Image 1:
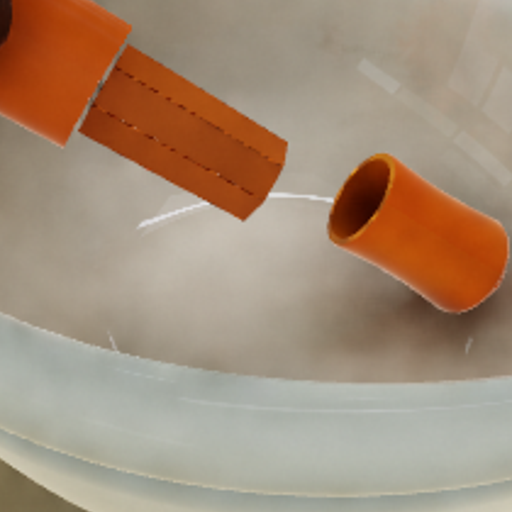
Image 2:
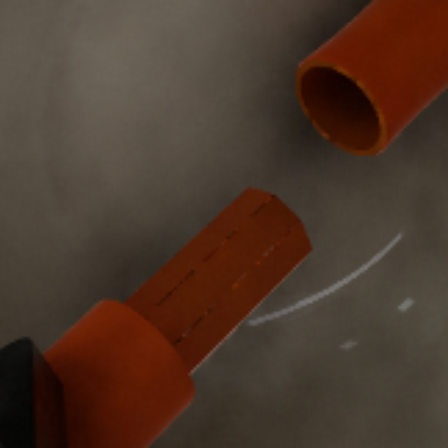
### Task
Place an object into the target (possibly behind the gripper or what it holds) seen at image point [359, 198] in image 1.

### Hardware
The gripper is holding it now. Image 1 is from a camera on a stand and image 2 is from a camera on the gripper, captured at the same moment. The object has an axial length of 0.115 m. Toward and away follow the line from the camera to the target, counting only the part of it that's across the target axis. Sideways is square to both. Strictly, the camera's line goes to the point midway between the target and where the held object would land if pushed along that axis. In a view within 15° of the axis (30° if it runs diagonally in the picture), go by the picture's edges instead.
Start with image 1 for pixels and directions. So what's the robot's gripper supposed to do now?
Move the object 5.2 mm up in the image and 5.7 mm away from the camera. Then slide it straight in.
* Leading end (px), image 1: [260, 179]
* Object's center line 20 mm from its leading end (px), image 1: [141, 111]
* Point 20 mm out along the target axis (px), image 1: [259, 137]
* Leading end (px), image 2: [275, 224]
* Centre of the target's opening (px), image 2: [339, 108]
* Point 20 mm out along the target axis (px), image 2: [250, 190]
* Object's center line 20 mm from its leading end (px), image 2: [180, 316]
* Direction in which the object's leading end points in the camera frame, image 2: [0.64, -0.57, 0.51]
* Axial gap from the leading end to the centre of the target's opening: 18.1 mm
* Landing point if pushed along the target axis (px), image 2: [353, 150]
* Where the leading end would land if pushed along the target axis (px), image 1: [356, 234]
